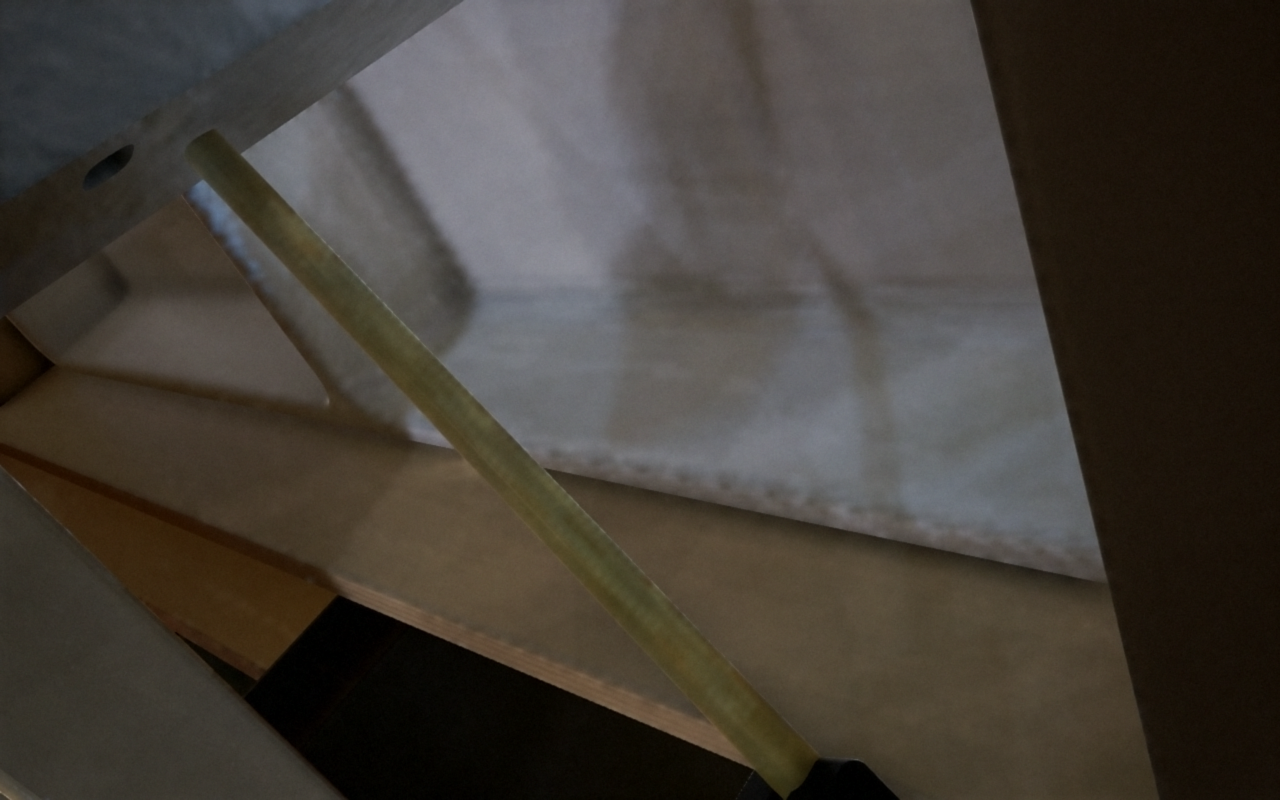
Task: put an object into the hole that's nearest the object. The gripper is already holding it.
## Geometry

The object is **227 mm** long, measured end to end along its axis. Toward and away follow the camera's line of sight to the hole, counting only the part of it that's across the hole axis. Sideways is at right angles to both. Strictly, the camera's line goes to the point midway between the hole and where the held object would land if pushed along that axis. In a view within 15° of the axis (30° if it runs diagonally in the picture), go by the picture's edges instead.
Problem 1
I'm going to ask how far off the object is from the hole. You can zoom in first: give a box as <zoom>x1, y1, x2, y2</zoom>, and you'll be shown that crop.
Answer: <zoom>50, 20, 410, 380</zoom>
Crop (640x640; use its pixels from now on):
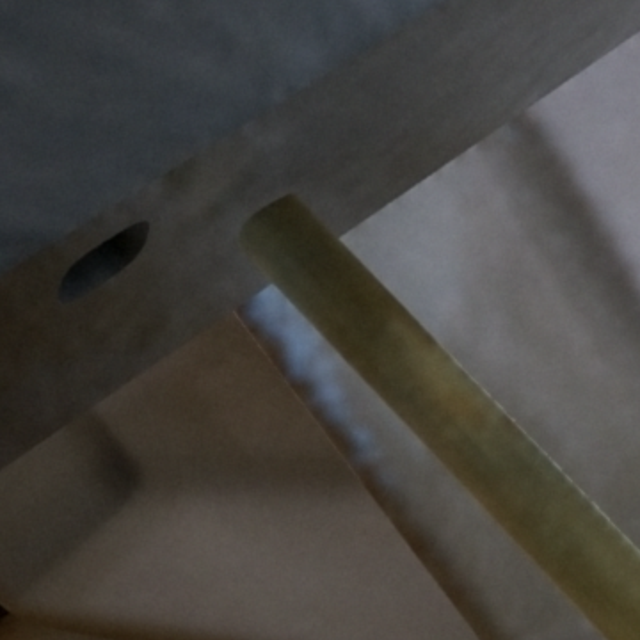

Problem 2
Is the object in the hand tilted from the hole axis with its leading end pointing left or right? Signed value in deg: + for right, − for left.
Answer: 1

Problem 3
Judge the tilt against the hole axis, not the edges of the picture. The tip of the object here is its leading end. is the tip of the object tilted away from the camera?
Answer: yes

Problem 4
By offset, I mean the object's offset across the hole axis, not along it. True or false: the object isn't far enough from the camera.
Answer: False

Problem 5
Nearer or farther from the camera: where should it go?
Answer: nearer

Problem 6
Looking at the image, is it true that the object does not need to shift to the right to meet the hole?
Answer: Yes
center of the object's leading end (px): (267, 220)
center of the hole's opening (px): (103, 262)
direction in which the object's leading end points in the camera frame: [-0.67, -0.73, -0.12]
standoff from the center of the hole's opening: 1.7 mm
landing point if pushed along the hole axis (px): (245, 198)
